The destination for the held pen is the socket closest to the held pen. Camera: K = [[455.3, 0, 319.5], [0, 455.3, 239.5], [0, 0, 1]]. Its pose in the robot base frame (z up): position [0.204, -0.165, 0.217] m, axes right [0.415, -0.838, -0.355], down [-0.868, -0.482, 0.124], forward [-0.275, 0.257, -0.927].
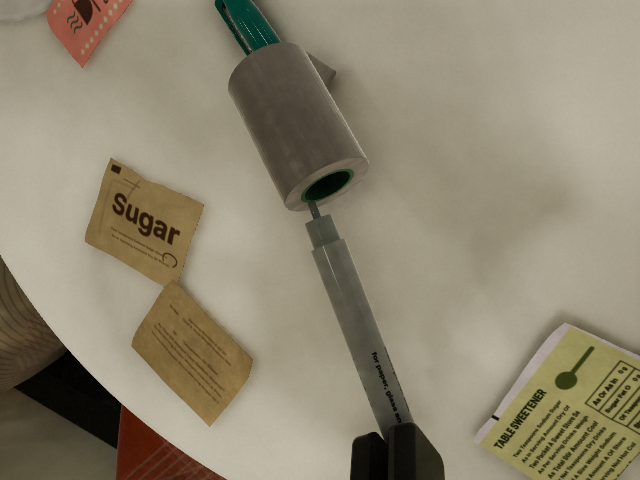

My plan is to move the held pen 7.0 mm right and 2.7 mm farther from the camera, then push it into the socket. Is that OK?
No. Tilt the held pen's back end 7 deg right and 11 deg closer to the camera, pivoting on its leading end. Then make that move, and slide it straight in.
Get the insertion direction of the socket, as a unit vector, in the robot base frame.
[0.49, 0.85, -0.20]
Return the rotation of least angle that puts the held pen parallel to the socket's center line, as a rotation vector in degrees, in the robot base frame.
[-6, 6, 10]
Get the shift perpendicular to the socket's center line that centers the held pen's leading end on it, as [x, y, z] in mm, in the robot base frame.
[4.5, -3.7, -4.8]
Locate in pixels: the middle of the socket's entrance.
(327, 186)
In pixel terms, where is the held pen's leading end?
(310, 200)
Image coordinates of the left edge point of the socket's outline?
(305, 198)
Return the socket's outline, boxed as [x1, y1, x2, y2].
[304, 171, 350, 200]
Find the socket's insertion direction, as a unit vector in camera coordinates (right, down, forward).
[-0.44, -0.86, 0.27]
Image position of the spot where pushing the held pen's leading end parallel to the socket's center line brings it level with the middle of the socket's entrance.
(307, 193)
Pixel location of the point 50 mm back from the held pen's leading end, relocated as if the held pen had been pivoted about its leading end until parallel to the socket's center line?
(384, 343)
